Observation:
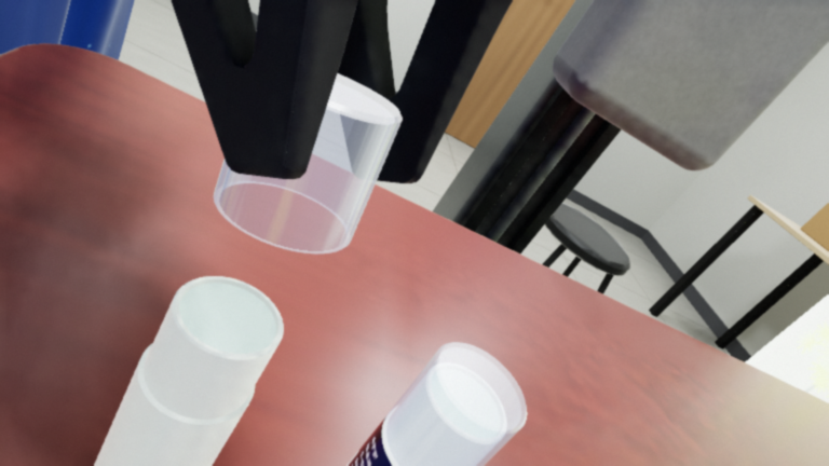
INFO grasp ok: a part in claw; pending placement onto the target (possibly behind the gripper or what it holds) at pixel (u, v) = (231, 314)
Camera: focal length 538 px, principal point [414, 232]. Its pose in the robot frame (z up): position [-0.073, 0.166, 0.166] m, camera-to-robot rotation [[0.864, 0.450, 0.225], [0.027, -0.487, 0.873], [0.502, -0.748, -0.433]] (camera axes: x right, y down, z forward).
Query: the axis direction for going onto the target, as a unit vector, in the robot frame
[0.00, 0.00, -1.00]

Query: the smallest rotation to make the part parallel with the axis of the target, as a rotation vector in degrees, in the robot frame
[6, 7, 0]

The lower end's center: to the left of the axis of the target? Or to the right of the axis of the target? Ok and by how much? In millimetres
right, 0.4 mm

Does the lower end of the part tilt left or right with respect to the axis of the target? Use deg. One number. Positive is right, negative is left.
+7

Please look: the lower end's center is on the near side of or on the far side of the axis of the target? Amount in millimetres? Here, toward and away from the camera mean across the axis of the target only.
near side, 0.1 mm

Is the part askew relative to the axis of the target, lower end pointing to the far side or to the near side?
near side

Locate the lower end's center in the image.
[285, 215]

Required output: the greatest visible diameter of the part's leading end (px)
145 px

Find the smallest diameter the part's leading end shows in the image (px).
60 px

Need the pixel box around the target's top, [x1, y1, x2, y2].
[172, 275, 284, 358]

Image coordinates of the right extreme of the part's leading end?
[351, 239]

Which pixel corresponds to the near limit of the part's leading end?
[269, 244]

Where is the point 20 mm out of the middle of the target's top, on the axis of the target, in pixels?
[269, 240]

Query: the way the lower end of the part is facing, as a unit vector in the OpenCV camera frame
[-0.40, 0.84, 0.37]

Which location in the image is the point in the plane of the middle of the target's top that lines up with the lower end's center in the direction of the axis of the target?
[233, 315]

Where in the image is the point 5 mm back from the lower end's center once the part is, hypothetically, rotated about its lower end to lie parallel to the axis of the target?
[296, 193]
